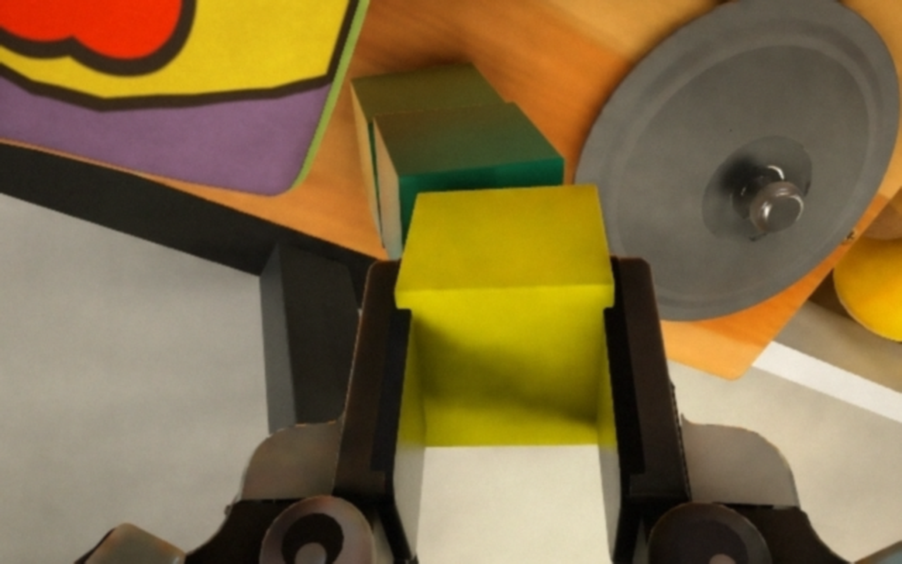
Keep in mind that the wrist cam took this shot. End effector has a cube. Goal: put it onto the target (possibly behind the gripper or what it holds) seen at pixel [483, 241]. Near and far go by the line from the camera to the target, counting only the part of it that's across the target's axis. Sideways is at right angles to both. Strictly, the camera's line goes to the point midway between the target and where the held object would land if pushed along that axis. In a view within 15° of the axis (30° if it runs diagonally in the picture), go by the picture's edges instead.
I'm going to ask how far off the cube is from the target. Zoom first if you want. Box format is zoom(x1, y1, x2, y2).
zoom(300, 80, 680, 460)
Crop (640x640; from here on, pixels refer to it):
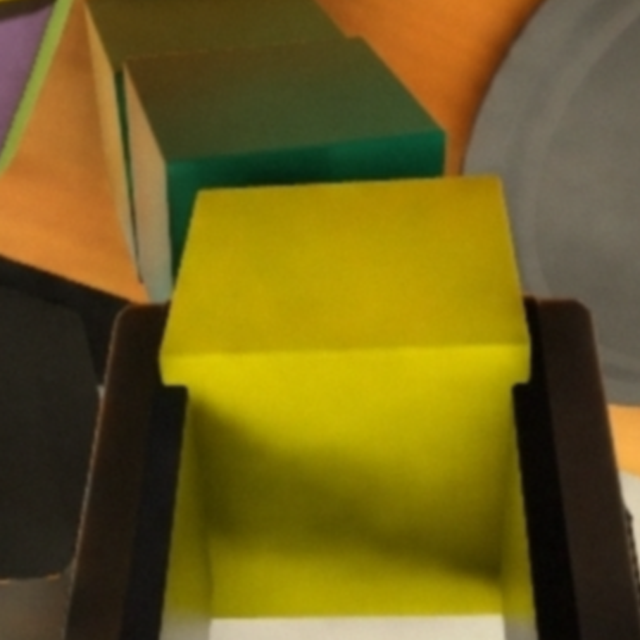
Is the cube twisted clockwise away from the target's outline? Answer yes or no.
No
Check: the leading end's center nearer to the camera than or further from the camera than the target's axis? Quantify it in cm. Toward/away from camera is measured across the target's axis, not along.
0.14 cm further
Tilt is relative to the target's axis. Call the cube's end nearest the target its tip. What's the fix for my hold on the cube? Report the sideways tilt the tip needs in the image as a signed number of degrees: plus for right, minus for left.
-16.1°
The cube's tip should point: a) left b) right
a
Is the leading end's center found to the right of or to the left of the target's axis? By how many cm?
0.21 cm right
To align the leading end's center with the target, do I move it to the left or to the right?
left
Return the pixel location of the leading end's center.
x=353, y=311
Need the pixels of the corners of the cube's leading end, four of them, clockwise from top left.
x=197, y=187, x=499, y=173, x=495, y=422, x=227, y=429
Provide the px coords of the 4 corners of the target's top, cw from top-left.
x=164, y=163, x=450, y=130, x=432, y=365, x=178, y=403
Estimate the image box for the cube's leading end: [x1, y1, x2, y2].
[197, 173, 499, 429]
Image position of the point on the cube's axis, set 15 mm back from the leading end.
x=352, y=399
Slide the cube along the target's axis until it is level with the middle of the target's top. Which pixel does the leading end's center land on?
x=331, y=272
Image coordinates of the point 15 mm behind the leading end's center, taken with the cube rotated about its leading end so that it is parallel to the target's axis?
x=401, y=394
